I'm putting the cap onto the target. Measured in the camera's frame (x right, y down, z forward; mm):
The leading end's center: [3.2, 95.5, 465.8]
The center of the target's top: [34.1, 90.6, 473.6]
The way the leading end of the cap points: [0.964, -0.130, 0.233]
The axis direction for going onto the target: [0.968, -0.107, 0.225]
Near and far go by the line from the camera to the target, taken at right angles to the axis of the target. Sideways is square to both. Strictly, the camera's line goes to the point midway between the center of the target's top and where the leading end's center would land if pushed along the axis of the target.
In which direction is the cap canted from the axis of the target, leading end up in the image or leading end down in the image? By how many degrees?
up, 1°

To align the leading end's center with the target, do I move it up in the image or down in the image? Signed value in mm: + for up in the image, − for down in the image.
+1.5

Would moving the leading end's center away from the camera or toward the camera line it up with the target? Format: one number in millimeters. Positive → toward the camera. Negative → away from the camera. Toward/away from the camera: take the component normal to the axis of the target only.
-0.3
